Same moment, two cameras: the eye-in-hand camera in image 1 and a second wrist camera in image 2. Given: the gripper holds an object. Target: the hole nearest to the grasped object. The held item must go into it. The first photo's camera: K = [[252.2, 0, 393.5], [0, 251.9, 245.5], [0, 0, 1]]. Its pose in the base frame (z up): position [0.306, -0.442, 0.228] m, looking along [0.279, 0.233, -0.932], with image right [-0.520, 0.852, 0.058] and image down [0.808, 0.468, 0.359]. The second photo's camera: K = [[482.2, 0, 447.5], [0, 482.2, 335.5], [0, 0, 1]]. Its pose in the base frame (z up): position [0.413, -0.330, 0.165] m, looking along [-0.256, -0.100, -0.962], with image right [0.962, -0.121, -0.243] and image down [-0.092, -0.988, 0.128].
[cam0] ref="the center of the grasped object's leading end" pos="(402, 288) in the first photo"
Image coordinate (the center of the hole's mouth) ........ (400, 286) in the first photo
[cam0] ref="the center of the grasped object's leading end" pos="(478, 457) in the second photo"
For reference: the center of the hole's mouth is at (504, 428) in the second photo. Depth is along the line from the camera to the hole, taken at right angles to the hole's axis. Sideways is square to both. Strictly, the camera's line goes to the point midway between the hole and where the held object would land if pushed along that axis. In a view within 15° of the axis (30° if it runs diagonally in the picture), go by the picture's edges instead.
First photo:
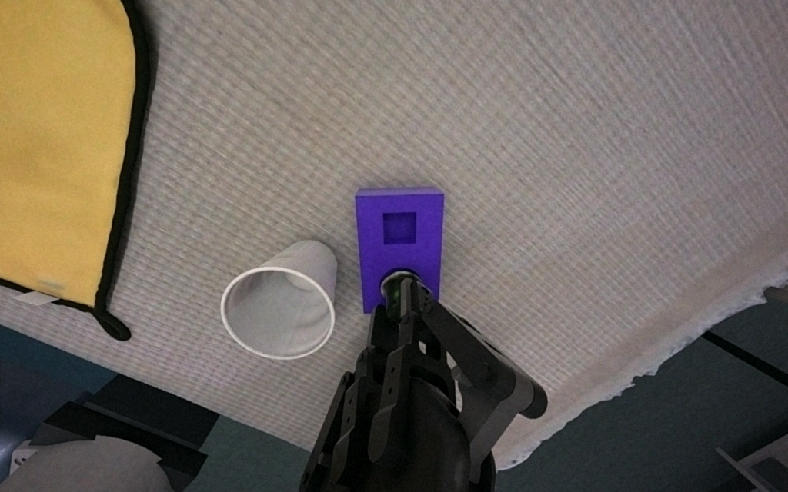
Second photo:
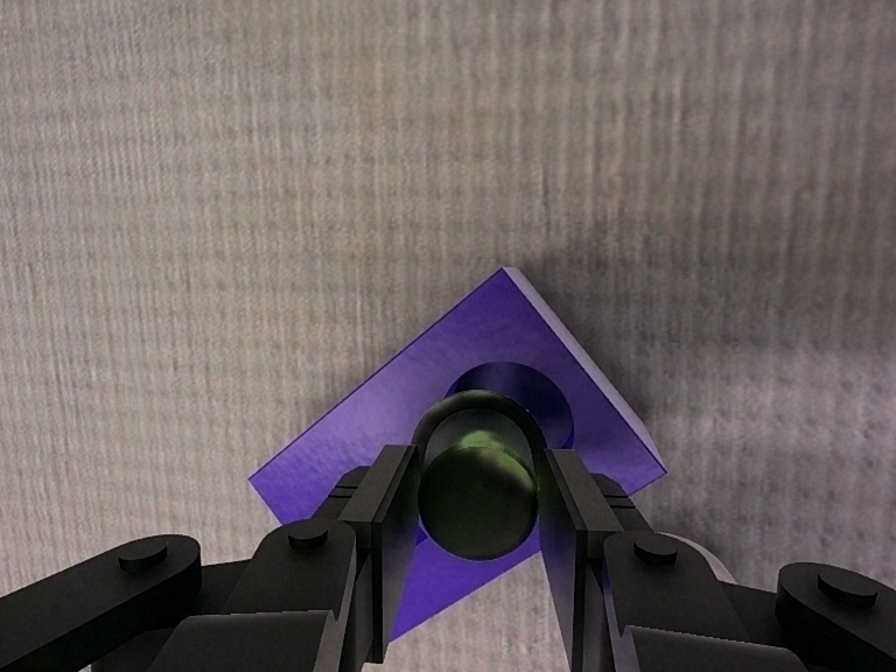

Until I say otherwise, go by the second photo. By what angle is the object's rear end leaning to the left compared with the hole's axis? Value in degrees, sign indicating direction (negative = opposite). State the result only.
-8
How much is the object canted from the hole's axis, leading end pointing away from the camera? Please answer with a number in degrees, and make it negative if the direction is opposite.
7
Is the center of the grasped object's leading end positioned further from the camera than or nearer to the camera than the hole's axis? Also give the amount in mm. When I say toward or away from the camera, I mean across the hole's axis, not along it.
Further, 5.3 mm
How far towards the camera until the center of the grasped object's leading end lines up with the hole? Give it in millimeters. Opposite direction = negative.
5.3
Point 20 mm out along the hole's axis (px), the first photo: (402, 299)
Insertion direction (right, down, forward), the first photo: [-0.06, -0.36, 0.93]
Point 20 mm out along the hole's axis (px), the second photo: (493, 454)
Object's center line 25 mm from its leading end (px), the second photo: (478, 497)
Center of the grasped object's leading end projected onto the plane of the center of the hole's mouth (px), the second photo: (486, 439)
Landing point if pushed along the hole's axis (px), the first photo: (400, 280)
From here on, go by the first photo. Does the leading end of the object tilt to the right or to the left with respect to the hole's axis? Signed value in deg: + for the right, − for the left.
5
